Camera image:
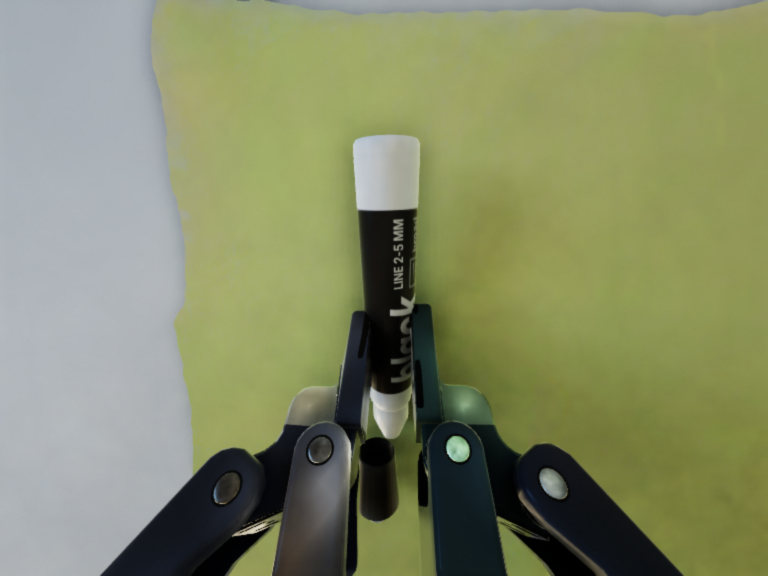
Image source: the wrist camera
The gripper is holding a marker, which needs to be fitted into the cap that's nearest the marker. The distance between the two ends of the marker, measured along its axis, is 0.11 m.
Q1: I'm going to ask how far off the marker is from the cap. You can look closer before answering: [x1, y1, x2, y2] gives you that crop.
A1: [250, 320, 440, 510]
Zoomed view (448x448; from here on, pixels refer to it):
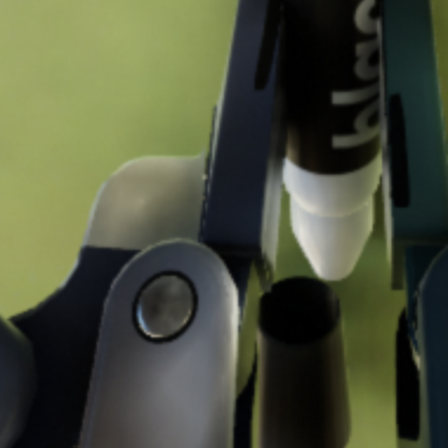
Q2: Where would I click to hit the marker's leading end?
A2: (332, 260)
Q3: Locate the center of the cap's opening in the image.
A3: (298, 309)
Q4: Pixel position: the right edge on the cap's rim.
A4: (340, 308)
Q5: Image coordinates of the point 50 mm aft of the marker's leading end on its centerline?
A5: (329, 23)
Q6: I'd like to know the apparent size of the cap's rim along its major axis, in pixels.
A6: 83 px
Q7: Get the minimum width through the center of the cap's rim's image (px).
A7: 68 px
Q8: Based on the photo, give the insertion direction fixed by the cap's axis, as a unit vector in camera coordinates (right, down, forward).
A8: [0.01, 0.98, 0.18]
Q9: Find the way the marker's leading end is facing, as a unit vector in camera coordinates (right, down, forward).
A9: [0.02, 0.93, 0.36]
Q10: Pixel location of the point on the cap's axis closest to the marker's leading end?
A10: (298, 284)
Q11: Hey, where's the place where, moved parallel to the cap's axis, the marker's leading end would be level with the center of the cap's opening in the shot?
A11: (332, 285)
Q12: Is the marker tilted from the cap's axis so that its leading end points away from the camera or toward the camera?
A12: Away
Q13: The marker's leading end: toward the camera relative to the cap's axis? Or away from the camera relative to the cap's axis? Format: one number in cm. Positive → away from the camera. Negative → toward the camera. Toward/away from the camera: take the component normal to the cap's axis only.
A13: 0.5
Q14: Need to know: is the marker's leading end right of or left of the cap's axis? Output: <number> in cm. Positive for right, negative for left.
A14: 0.6
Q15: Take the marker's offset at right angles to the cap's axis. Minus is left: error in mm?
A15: 6 mm
